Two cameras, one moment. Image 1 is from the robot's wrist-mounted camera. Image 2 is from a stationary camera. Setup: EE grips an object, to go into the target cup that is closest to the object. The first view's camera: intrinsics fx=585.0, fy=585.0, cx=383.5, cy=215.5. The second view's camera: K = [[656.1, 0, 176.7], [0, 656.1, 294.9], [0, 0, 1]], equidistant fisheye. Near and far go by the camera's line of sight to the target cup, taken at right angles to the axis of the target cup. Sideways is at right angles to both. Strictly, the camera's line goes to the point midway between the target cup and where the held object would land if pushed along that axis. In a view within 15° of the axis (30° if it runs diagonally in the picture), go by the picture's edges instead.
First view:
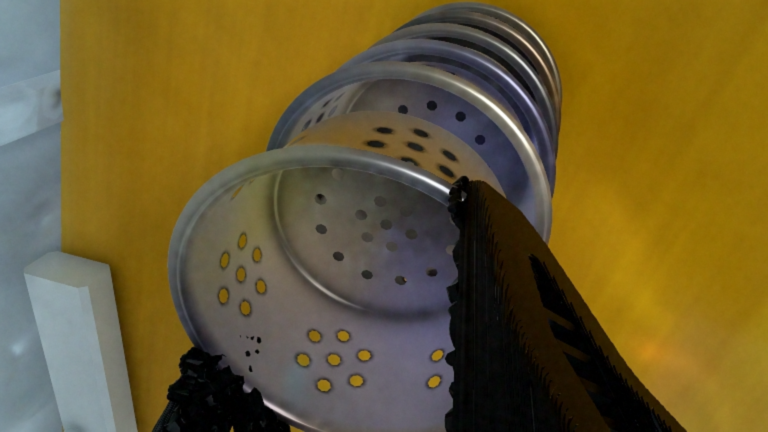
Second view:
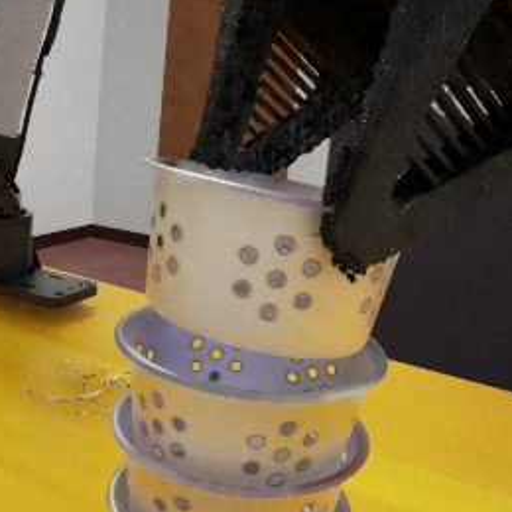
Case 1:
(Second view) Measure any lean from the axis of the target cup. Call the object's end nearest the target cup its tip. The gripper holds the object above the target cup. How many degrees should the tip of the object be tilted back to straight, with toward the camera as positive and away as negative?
-3°

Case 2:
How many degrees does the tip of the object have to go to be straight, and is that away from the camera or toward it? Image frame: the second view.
3°, away from the camera

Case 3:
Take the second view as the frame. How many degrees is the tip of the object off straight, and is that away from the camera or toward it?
3°, toward the camera

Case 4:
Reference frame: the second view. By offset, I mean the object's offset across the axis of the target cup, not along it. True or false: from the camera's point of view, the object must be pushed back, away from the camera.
True

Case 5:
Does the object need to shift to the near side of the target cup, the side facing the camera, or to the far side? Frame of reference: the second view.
far

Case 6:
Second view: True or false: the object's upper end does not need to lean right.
true

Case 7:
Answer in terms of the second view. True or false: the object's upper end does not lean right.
false

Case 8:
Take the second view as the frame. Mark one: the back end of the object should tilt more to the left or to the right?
left
